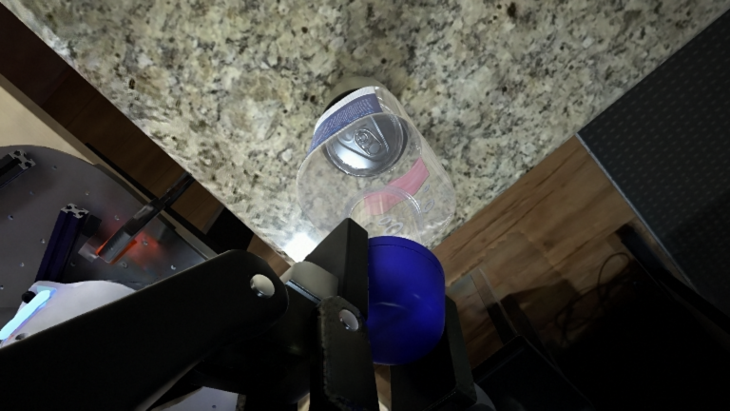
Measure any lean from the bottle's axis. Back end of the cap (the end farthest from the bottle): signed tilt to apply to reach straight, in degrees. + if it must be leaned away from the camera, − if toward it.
-12°
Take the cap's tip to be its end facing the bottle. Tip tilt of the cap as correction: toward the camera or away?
As correction, the tip should be tilted 12° away from the camera.
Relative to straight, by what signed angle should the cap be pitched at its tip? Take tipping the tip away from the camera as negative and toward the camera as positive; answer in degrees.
-12°
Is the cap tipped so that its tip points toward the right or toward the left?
Its tip points toward the right.
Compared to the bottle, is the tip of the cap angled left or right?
Right.
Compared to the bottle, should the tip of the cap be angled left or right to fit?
Left.
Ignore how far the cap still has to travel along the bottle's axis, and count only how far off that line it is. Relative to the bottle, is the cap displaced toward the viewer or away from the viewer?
Toward the viewer
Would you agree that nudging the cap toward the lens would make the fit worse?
Yes
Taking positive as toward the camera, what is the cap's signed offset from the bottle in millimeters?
+4 mm
